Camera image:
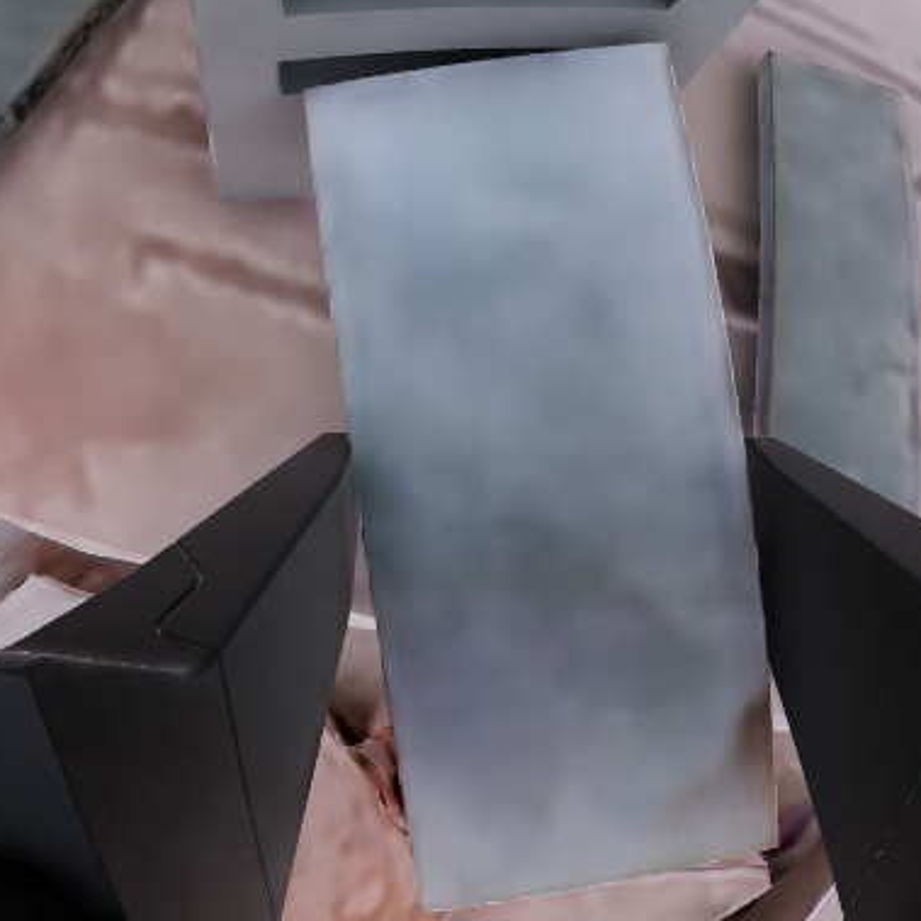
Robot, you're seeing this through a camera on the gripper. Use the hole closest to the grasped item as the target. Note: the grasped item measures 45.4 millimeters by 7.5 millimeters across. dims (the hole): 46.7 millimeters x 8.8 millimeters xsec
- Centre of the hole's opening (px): (462, 66)
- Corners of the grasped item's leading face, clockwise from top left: (302, 87), (665, 34), (657, 60), (315, 111)
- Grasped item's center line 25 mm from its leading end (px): (519, 255)
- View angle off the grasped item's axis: 63°
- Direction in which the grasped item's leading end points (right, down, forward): [-0.14, -0.99, 0.07]

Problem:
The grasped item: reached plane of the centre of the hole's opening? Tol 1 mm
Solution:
Yes
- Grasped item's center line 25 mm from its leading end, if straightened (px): (521, 253)
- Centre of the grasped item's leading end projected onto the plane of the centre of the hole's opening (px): (484, 62)

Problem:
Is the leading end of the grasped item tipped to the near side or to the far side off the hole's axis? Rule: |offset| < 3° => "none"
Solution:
none

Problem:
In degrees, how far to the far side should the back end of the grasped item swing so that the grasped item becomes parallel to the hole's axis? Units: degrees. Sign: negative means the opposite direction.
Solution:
-1

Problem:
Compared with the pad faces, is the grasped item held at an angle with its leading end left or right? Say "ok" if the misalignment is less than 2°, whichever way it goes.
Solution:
Left

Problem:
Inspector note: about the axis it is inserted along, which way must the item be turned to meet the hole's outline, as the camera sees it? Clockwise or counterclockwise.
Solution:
clockwise

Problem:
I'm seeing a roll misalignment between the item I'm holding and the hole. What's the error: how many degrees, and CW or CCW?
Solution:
15° CCW

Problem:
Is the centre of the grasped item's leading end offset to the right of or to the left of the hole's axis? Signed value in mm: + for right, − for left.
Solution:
+2.8

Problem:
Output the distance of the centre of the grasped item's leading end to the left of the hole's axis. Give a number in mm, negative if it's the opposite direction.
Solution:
-2.8

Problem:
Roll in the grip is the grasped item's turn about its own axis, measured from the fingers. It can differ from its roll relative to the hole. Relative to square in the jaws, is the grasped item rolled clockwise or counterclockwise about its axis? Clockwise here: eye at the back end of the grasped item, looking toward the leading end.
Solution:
Counterclockwise
